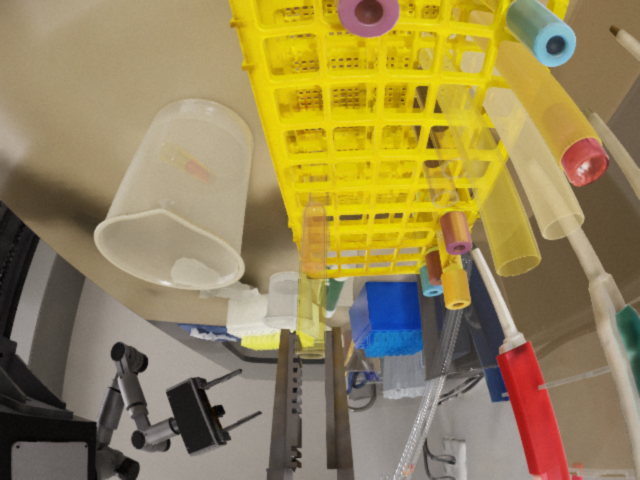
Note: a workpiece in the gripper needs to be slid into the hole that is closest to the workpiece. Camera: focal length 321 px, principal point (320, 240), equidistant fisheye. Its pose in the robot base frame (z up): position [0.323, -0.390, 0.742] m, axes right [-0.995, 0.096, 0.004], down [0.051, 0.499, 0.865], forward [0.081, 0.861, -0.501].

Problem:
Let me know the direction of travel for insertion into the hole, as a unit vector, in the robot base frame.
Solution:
[0.00, 0.00, -1.00]
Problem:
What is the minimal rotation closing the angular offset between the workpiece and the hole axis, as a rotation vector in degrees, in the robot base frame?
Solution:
[-2, -1, 0]
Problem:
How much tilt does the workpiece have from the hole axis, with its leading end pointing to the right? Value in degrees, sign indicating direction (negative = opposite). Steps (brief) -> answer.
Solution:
Leading end at (315, 202)
50 mm back along its center line: (312, 297)
If it were straight, that would be at (314, 298)
The difference has a component of 2.6 px to the left
At about 2.38 px/mm, that's 2.6 / 2.38 = 1.1 mm
Its tail end leans asin(1.1 / 50) = 1° that way, so its leading end points to the right
So: 1
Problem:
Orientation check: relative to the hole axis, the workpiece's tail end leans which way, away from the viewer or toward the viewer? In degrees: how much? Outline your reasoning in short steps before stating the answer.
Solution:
If it were straight, the workpiece would be seen about 53° from end-on
It's seen about 51° from end-on
Its tail end leans 53 - 51 = 2° toward the viewer, so its leading end points away from the viewer
So: Toward, 2°
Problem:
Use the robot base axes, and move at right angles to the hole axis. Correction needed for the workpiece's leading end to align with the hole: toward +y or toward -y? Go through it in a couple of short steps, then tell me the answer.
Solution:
Move to the right ≈ 0.1 mm, along [-0.99, 0.11, 0.00]
Move away from the viewer ≈ 2.7 mm, along [0.11, 0.99, 0.00]
y: 0.1 × 0.11 + 2.7 × 0.99 = 2.7 mm
So: +y
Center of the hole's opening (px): (315, 203)
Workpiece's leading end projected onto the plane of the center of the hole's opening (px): (315, 200)
